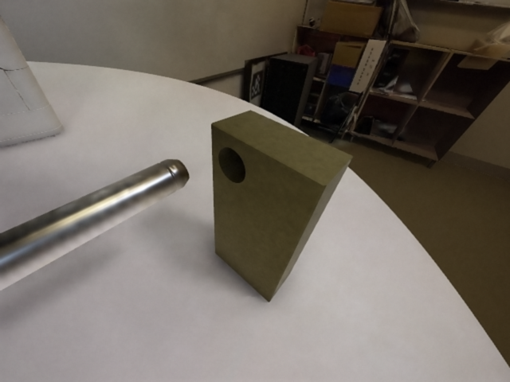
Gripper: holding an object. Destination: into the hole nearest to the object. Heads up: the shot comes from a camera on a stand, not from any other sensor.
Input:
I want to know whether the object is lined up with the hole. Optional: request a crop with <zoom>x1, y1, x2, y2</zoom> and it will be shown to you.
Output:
<zoom>20, 70, 270, 320</zoom>
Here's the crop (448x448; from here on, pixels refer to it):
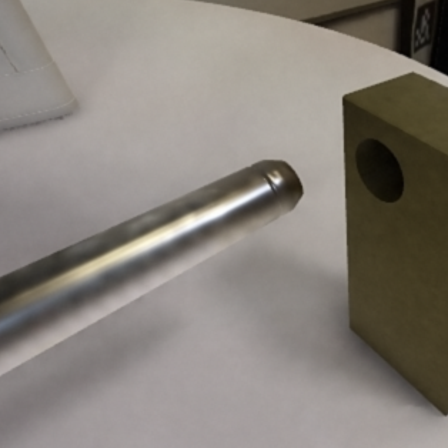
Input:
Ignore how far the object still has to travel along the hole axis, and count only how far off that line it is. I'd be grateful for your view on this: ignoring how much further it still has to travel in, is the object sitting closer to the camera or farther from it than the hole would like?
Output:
farther
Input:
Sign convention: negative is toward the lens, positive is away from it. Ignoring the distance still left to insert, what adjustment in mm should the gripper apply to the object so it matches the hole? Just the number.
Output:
-1.4
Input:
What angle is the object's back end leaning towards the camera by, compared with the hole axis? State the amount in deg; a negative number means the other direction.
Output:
-1
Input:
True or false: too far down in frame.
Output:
False
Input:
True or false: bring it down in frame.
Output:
True
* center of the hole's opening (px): x=378, y=171
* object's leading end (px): x=294, y=177
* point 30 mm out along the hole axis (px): x=259, y=238
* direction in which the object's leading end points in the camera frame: [0.65, -0.45, 0.61]
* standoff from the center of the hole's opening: 17.7 mm
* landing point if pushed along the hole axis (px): x=361, y=146
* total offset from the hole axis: 7.0 mm
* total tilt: 1 degree
